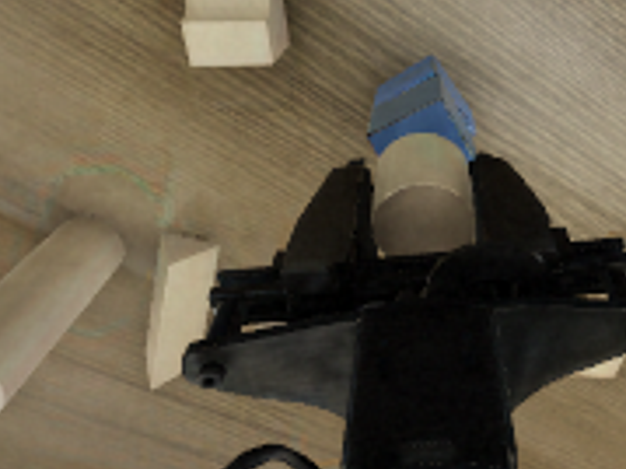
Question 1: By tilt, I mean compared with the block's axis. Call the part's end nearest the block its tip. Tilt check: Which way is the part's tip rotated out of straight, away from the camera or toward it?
The tip is rotated 6° toward the camera.
